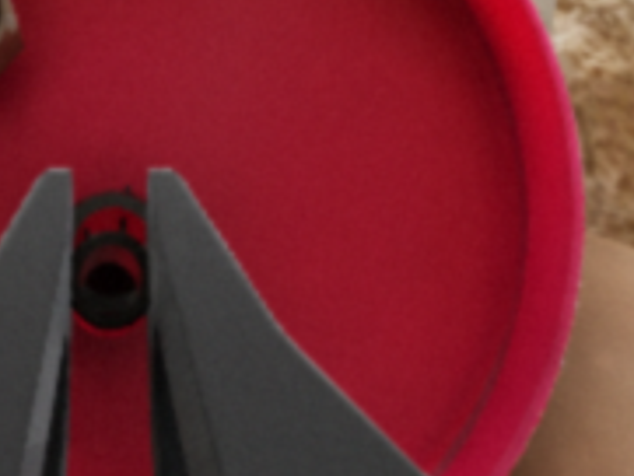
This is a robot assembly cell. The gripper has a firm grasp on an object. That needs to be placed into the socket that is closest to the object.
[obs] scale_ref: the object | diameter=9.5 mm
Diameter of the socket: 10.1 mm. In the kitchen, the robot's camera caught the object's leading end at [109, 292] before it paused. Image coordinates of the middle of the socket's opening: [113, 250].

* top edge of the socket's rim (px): [113, 206]
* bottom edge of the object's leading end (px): [109, 337]
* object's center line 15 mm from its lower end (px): [110, 278]
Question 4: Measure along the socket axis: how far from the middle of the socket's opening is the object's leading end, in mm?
Can't tell exactly from nearly end-on: probably 0 to 11 mm. A side view would help.
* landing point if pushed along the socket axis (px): [109, 294]
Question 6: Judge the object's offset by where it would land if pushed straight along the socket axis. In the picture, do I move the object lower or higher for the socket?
Move it higher in the picture.
